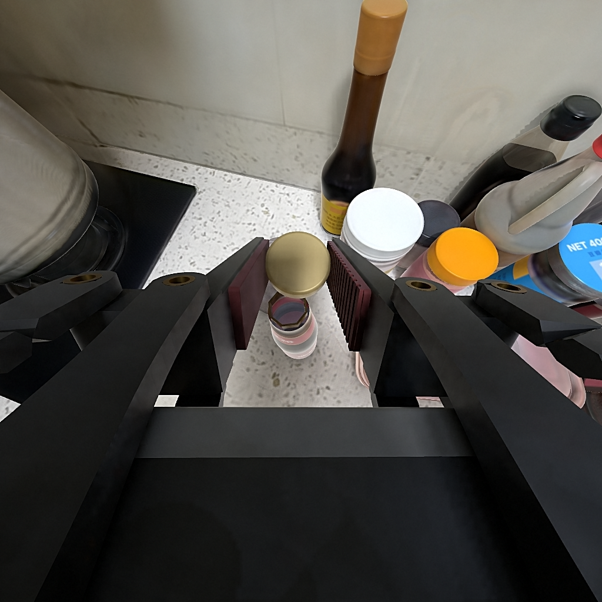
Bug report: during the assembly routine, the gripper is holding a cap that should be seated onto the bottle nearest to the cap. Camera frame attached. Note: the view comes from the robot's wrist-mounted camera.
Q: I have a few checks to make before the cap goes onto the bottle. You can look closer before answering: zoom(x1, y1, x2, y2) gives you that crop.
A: zoom(210, 230, 360, 380)
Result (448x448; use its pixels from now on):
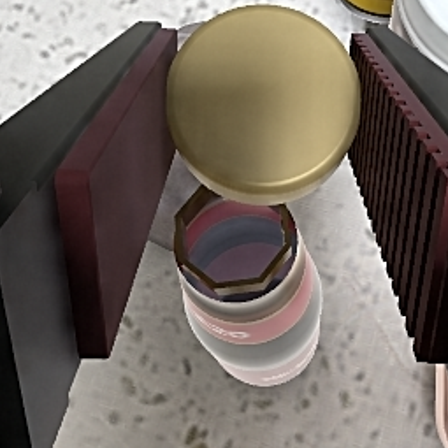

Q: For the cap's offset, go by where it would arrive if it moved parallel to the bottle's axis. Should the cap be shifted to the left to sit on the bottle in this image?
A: Yes

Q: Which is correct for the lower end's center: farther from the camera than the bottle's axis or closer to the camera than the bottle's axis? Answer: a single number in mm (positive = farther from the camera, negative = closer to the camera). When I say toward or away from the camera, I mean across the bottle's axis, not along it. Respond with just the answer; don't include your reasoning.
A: +10

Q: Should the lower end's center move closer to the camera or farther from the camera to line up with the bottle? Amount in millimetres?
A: closer, 10 mm

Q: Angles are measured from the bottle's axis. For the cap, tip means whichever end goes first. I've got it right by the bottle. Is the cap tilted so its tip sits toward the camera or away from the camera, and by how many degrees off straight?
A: Tip away from the camera, 9.7°

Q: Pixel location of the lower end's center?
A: (262, 116)

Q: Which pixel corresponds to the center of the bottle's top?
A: (232, 230)

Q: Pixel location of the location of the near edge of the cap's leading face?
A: (280, 204)

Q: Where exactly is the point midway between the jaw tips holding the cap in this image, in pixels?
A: (262, 88)

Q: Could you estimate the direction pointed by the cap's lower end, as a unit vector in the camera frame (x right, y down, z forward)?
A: [-0.03, 0.15, 0.99]

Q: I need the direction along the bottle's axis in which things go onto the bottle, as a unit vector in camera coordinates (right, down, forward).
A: [0.03, 0.31, 0.95]

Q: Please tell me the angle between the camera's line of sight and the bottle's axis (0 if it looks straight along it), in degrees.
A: 17.0°

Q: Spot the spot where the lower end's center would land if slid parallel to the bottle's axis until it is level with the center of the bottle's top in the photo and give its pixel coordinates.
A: (269, 183)
